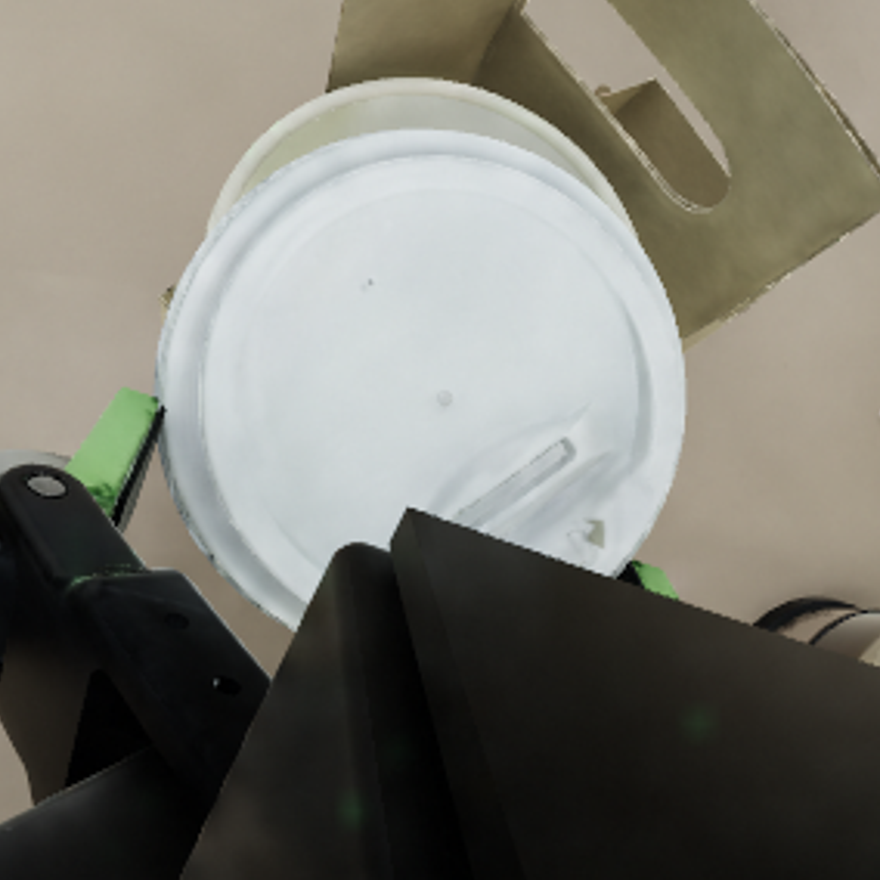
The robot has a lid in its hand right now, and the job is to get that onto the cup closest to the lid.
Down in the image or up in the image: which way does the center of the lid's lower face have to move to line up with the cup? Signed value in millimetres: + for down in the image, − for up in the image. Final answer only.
-24.6

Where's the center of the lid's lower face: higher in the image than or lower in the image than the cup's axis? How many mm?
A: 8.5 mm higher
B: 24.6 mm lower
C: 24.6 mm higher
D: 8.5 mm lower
B

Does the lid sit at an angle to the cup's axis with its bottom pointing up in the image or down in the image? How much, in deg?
up, 12°

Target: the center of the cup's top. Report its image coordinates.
(442, 280)

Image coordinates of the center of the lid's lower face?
(430, 397)

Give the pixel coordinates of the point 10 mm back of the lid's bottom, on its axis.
(443, 397)

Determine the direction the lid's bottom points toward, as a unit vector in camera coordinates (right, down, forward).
[-0.23, -0.06, 0.97]

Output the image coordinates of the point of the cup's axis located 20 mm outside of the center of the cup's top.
(470, 242)

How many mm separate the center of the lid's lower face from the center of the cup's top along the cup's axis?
10.1 mm

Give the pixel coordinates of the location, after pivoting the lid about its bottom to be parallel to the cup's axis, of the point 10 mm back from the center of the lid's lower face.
(444, 384)

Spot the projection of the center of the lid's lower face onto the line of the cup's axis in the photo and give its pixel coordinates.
(455, 262)

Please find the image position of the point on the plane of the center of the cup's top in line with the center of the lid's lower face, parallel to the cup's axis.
(418, 408)

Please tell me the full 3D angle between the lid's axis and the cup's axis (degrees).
12°

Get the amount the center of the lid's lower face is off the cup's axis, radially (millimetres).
25.0 mm
